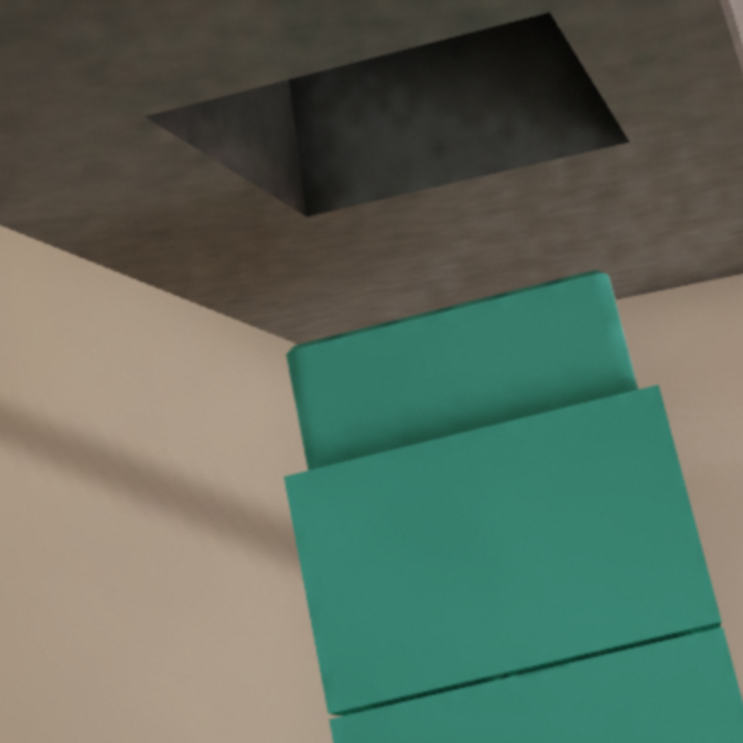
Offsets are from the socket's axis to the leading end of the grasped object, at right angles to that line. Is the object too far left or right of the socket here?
right
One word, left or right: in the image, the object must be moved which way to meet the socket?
left
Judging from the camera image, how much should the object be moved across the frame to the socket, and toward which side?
1 mm toward the left
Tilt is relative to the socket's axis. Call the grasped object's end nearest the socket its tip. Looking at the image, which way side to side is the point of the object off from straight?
Left
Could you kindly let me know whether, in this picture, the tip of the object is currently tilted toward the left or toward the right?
The tip is tilted toward the left.
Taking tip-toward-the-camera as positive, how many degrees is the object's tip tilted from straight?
-6 degrees
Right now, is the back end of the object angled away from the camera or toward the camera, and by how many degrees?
Toward the camera, 6 degrees
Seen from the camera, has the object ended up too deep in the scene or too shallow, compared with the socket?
Too deep
